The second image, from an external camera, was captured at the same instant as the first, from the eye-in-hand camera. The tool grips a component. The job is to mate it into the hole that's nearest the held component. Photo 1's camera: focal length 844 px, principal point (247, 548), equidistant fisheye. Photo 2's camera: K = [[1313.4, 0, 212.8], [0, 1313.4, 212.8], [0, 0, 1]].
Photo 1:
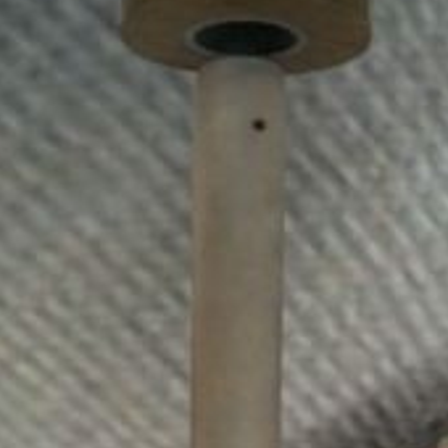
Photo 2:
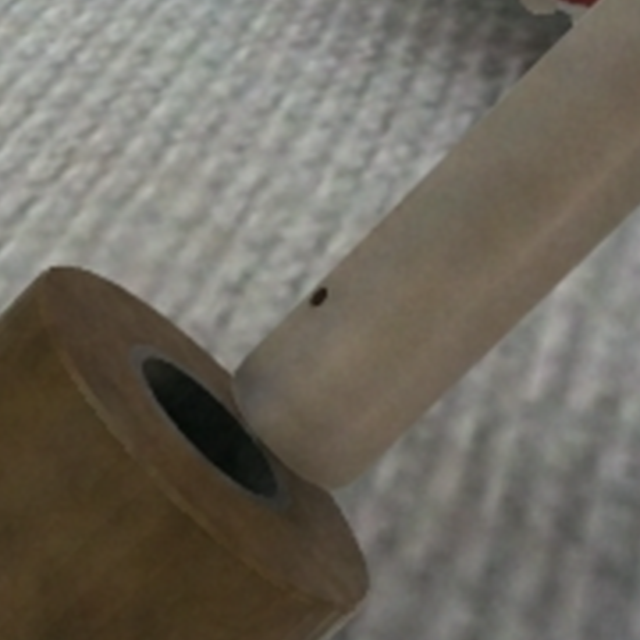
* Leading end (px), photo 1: (240, 66)
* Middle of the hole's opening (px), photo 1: (245, 39)
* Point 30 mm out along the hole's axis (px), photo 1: (241, 210)
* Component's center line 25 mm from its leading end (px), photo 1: (238, 202)
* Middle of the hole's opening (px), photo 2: (210, 424)
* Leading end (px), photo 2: (278, 440)
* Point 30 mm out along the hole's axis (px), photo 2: (446, 193)
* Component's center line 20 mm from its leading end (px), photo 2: (427, 292)
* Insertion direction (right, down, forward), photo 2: [-0.69, 0.70, 0.15]
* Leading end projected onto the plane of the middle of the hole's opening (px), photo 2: (262, 455)
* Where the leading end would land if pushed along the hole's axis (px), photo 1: (241, 55)
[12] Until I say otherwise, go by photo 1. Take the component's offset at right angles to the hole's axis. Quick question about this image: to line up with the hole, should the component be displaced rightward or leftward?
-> It should be displaced rightward.
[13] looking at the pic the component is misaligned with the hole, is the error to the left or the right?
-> to the left
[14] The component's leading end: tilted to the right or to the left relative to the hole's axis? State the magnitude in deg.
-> 1° left
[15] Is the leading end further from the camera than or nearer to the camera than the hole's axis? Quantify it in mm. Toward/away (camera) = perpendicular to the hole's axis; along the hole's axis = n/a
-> 8.2 mm further
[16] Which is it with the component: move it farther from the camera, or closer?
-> Move it closer to the camera, 8.2 mm.
